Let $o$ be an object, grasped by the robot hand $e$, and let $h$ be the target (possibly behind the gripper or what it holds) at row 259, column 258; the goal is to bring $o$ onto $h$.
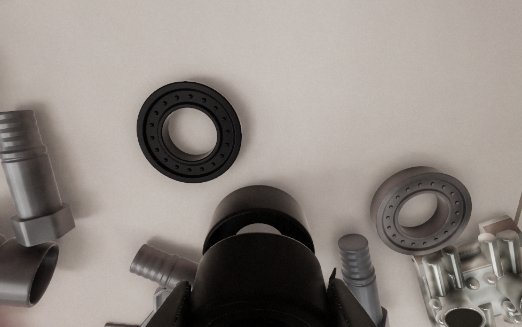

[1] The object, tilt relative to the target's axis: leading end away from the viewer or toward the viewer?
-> toward

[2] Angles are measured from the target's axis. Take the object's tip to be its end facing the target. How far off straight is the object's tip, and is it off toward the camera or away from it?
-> 12°, toward the camera

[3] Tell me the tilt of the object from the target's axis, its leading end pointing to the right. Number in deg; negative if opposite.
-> 1

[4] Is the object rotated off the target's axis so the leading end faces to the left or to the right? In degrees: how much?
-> right, 1 deg

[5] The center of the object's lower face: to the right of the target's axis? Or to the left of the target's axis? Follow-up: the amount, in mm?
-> right, 0.3 mm

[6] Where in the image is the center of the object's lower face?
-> (259, 274)

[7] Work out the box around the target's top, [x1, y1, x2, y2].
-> [202, 209, 315, 303]

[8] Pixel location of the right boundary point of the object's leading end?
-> (320, 274)

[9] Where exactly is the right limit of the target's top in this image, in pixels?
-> (315, 259)

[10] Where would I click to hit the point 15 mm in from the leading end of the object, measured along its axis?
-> (259, 315)

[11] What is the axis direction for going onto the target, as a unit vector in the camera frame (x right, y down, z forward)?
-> [0.00, -0.32, 0.95]

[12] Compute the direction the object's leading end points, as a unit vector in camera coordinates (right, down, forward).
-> [0.01, -0.52, 0.86]

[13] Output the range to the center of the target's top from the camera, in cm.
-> 11.8 cm

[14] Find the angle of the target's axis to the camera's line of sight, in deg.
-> 39 deg

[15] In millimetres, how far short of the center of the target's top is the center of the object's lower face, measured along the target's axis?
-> 8.0 mm

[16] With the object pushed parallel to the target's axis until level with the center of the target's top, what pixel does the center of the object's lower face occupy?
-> (259, 259)

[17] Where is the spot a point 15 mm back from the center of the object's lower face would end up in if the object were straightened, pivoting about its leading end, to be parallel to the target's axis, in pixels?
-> (259, 308)
